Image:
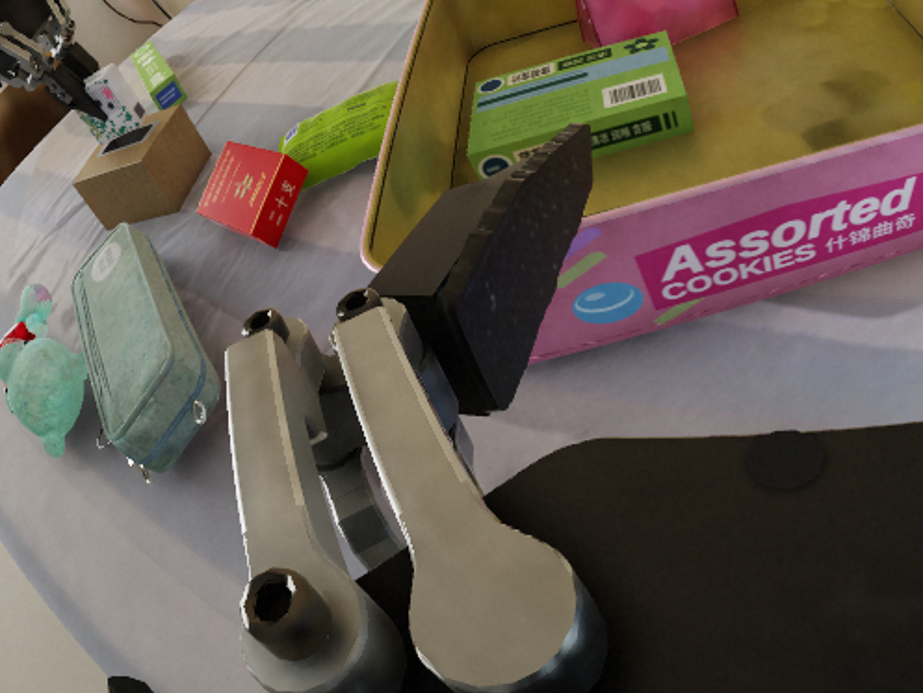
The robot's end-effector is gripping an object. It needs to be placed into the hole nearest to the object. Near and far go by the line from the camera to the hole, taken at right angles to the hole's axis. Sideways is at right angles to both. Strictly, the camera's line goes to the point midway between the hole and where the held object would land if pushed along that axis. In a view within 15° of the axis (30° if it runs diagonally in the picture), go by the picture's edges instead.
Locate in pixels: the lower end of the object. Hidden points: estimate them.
[124, 129]

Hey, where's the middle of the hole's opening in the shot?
[126, 139]

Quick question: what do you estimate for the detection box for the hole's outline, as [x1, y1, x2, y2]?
[101, 123, 153, 154]

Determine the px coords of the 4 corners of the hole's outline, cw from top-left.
[112, 137], [153, 123], [141, 140], [101, 154]

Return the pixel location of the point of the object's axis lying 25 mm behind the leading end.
[106, 105]

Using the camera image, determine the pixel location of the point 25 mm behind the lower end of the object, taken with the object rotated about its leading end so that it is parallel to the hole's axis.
[108, 103]

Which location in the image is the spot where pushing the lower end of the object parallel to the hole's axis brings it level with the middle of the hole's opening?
[129, 137]

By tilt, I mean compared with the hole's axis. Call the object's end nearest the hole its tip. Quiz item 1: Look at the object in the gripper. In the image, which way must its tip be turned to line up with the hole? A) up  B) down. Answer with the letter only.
B

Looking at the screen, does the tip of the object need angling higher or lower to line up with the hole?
Lower

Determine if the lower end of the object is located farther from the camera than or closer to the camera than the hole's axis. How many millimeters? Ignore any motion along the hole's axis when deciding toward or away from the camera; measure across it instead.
Hard to tell from this view: somewhere between 8.0 mm closer and 13.0 mm farther. I'd look again from closer, or from another side.
